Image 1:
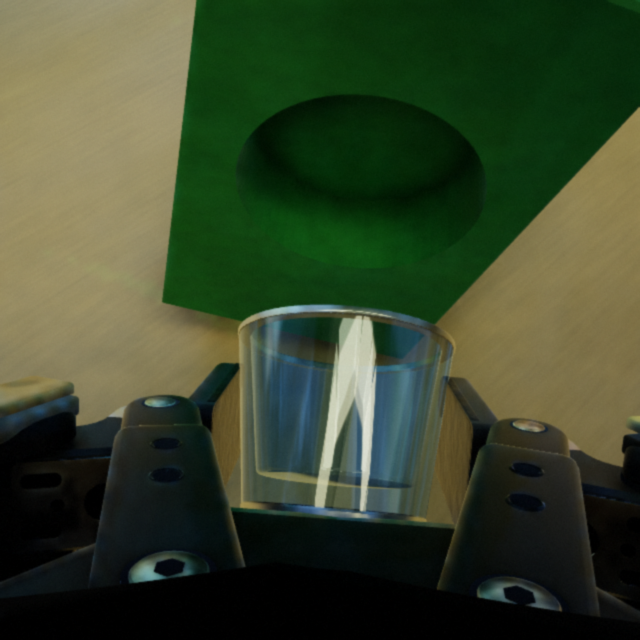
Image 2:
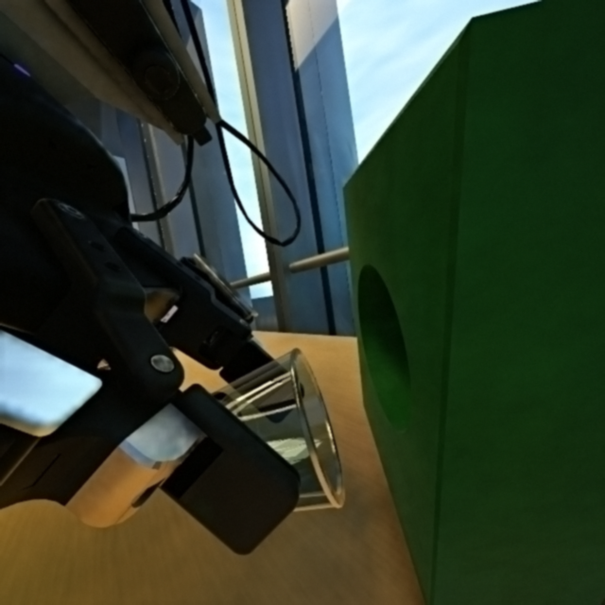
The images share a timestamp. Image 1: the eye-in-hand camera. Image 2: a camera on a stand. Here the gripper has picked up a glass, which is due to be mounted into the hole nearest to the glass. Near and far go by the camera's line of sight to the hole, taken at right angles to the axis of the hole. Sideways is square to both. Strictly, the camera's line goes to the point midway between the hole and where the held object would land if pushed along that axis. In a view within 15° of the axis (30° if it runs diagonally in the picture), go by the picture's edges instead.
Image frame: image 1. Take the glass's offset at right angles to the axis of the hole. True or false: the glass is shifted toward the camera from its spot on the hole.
False
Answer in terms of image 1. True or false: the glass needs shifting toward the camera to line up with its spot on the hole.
True
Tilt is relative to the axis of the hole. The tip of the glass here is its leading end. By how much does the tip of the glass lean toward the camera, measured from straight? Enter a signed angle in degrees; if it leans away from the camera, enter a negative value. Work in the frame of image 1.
12°
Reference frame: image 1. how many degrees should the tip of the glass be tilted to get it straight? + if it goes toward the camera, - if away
-12°
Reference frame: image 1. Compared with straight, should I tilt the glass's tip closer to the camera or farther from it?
Farther from the camera.
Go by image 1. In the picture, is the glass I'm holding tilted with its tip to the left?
Yes
